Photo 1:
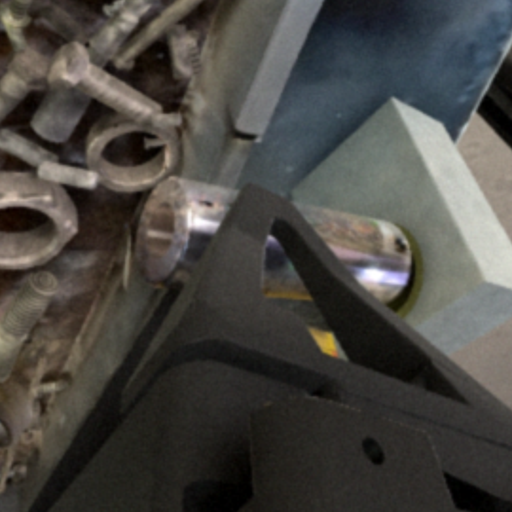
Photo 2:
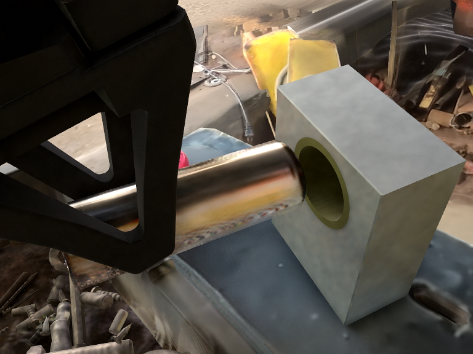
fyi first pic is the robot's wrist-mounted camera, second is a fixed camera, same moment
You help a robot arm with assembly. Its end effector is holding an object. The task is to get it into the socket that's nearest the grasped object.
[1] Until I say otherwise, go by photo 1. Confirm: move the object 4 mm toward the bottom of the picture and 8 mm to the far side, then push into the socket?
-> Not yet. Tilt the object's tail end 6° toward the top of the picture, pivoting on its leading end. Then make that move, and push it straight in.
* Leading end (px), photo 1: (380, 262)
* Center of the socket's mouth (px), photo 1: (380, 273)
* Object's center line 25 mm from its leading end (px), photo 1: (325, 255)
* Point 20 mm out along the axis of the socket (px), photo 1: (340, 263)
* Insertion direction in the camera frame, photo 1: [0.77, 0.33, 0.55]
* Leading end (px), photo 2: (285, 174)
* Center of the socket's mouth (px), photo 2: (319, 183)
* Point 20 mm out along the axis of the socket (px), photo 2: (272, 201)
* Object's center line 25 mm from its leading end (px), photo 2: (227, 195)
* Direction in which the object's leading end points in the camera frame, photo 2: [0.87, -0.30, 0.39]
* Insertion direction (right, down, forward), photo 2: [0.90, -0.33, 0.29]
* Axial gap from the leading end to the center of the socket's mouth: 10 mm
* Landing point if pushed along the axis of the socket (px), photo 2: (308, 165)
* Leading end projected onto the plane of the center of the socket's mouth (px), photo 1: (399, 267)
